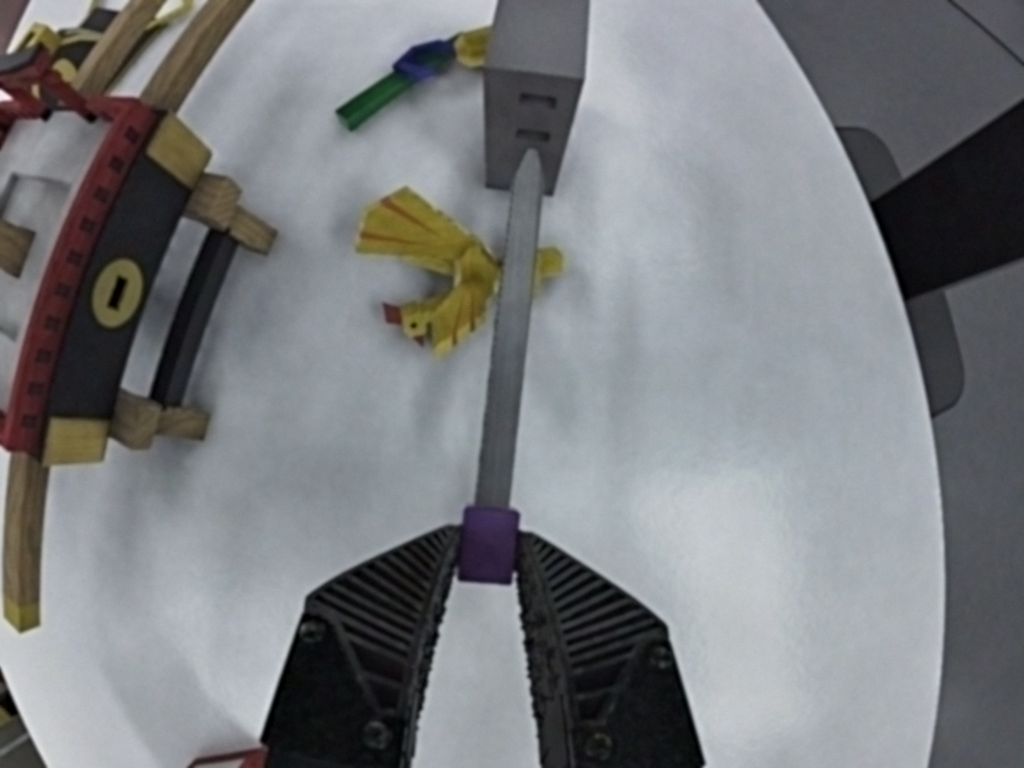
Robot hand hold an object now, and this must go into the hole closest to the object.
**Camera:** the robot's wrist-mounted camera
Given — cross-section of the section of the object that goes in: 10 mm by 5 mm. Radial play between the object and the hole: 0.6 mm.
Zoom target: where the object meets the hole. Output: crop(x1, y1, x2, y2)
crop(450, 120, 590, 260)
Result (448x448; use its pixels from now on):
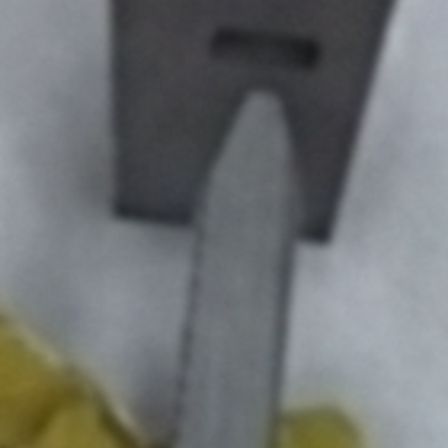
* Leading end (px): [261, 101]
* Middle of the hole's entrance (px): [264, 49]
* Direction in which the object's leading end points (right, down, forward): [0.11, -0.98, 0.13]
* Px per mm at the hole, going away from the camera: 5.2
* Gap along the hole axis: 4.1 mm
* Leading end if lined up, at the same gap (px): [260, 81]
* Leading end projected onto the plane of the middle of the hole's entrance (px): [265, 69]
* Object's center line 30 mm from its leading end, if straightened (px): [229, 354]
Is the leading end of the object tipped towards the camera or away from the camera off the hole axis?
Away
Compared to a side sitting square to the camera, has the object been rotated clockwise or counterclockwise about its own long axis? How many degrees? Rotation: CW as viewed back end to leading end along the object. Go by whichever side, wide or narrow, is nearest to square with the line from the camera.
Clockwise, 6.4°
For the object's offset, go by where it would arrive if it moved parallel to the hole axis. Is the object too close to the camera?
No.
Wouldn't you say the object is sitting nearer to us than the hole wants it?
No
